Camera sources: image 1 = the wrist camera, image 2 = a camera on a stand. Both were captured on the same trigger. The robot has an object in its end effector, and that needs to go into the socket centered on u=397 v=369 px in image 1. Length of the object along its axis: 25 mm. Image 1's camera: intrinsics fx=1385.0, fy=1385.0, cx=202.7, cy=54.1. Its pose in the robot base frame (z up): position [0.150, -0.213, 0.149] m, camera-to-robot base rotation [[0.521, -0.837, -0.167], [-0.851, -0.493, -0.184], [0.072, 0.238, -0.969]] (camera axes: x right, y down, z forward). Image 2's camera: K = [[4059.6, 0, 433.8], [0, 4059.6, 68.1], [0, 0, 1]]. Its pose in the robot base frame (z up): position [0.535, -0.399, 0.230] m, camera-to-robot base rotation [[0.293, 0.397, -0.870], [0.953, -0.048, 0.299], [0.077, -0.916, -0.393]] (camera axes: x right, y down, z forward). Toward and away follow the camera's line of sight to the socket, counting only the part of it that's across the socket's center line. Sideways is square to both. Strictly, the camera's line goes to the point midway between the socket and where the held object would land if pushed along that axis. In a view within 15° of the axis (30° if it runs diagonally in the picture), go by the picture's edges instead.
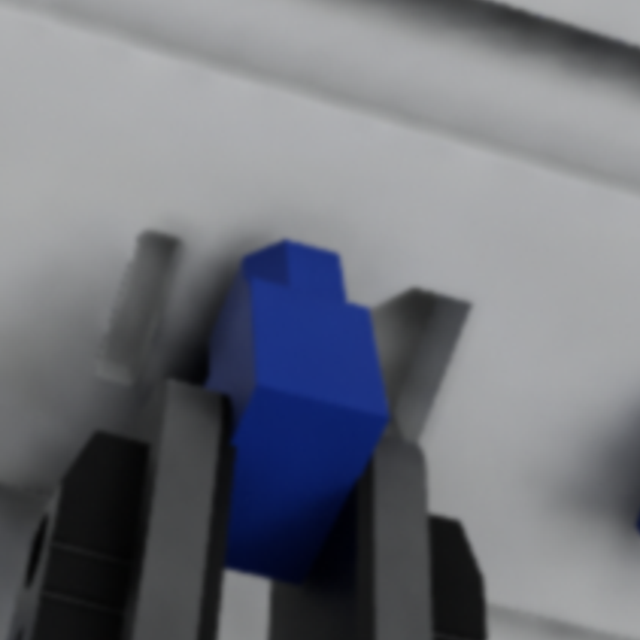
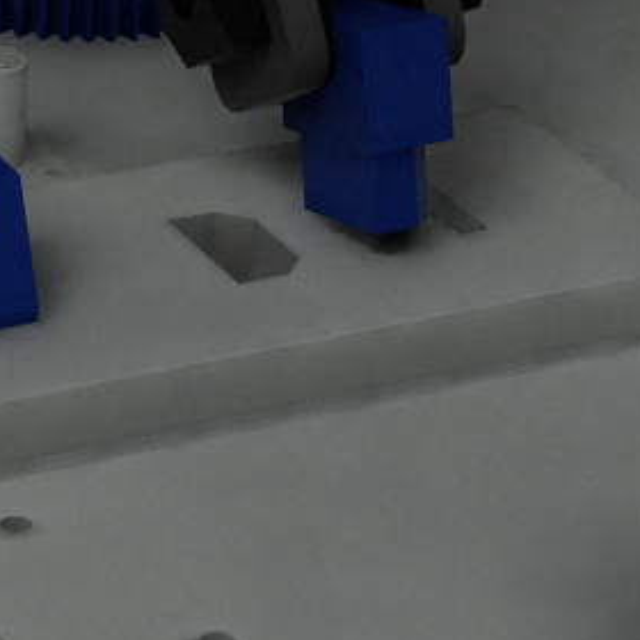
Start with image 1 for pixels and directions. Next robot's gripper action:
Swing the object's tail end 8° right and 11° closer to the camera, pivoting on its leading end. Shift the object 10.6 mm right and 12.9 mm farther from the camera. Then push it straight in.
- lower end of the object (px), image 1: [268, 310]
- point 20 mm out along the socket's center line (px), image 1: [442, 468]
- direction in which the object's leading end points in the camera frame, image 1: [-0.01, -0.45, 0.89]
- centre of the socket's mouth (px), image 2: [240, 243]
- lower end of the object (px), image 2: [372, 215]
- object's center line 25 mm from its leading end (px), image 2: [360, 15]
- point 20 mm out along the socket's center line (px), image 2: [249, 93]
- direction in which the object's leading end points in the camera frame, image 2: [0.06, 0.98, 0.20]
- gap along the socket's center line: 2.6 mm
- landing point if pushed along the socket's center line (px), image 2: [371, 234]
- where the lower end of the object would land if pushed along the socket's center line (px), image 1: [265, 299]
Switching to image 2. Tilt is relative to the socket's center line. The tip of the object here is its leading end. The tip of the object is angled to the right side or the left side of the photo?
It is angled to the right side.
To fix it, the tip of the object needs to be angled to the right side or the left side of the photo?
It needs to be angled to the left side.
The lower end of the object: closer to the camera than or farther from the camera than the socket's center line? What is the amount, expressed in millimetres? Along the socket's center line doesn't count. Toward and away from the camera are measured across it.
farther, 5.2 mm
